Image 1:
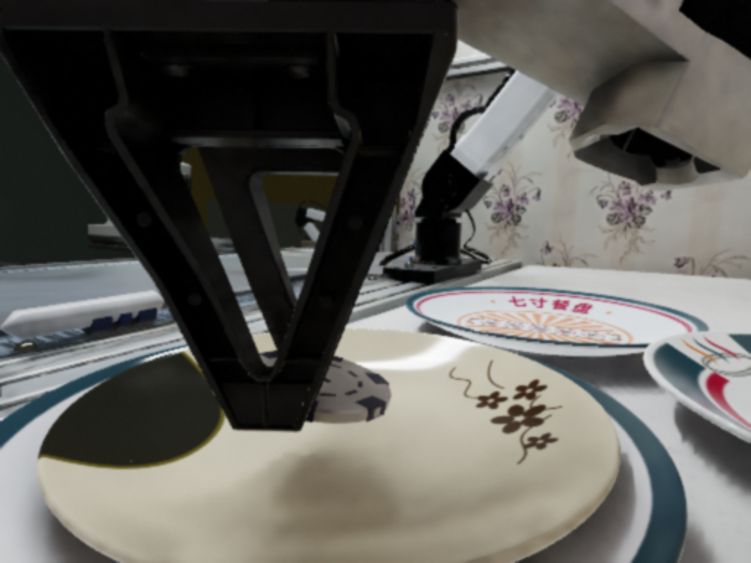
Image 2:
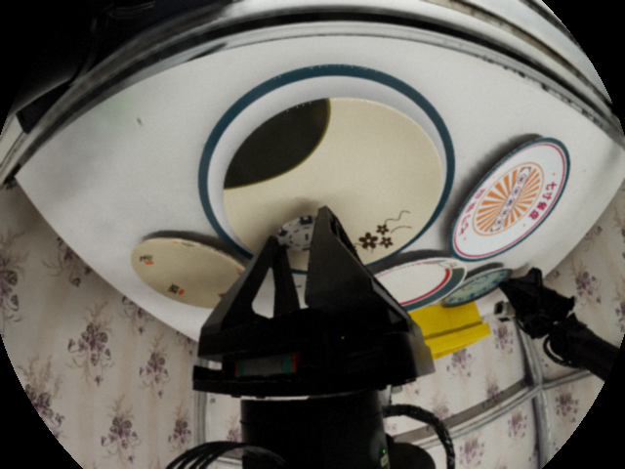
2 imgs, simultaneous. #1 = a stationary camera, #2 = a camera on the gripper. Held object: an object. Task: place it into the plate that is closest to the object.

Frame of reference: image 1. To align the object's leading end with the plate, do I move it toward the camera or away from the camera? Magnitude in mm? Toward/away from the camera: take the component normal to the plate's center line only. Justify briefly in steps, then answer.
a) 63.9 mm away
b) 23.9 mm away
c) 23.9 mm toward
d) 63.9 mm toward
Image 1: leading end at (315, 388), plate at (342, 386)
Image 2: leading end at (305, 233), plate at (338, 211)
Let g be the gap along the axis, d the offset away from image 1's camera, and s the offset to the right in image 1
s ≈ -7.5 mm
In image 1 it looks -0.3 mm out along the axis: 0.93 g + 0.37 d + 0.01 s = -0.3
In image 2 it looks -24.6 mm across the axis (right is positive): 0.88 d + 0.47 s = -24.6
Solving: g = 9.3 mm, d = -23.9 mm
Final answer: b
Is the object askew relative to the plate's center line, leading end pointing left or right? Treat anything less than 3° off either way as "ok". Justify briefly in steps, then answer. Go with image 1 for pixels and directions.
Leading end at (315, 388)
10 mm back along its center line: (323, 351)
If it were straight, that would be at (315, 350)
The difference has a component of 7.3 px right
At about 3.93 px/mm, that's 7.3 / 3.93 = 1.9 mm
Its back end leans asin(1.9 / 10) = 11° that way, so its leading end points left
Final answer: Left
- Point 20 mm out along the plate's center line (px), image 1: (342, 325)
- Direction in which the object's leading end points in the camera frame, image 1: [-0.20, 0.97, 0.13]
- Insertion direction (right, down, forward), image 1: [-0.02, 0.99, 0.14]
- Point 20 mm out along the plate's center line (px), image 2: (343, 233)
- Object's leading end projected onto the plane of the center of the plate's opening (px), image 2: (305, 223)
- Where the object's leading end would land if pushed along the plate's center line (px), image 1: (315, 421)
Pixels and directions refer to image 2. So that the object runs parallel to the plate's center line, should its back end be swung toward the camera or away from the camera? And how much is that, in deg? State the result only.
9° toward
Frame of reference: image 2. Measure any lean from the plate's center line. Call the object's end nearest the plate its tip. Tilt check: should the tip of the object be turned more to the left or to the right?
right
